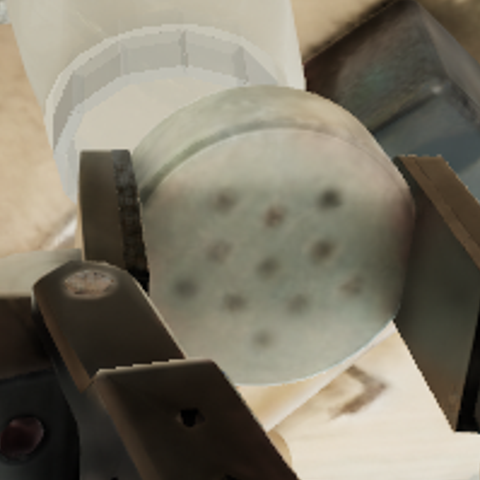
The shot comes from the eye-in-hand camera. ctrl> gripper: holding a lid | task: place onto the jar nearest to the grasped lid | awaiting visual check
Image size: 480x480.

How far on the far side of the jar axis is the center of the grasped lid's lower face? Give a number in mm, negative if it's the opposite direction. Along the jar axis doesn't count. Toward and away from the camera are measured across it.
3.6
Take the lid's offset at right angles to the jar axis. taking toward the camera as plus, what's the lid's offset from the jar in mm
-3.6 mm
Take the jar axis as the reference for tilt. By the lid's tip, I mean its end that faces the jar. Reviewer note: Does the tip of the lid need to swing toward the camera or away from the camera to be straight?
The tip needs to swing 21° toward the camera.
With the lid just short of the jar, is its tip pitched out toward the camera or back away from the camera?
Back away from the camera
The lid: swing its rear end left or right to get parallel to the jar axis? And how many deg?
5° left
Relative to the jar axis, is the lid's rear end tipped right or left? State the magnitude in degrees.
5° right
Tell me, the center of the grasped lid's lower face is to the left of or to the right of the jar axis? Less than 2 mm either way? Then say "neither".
right
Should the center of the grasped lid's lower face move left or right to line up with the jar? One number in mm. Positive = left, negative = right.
10.3
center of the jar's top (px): (172, 158)
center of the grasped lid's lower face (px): (249, 213)
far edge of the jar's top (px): (184, 238)
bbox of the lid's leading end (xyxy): [109, 82, 390, 334]
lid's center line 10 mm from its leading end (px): (262, 243)
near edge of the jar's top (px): (158, 66)
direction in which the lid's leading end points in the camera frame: [-0.06, -0.40, 0.92]
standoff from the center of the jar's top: 9.8 mm
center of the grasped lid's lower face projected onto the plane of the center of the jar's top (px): (242, 167)
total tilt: 21°
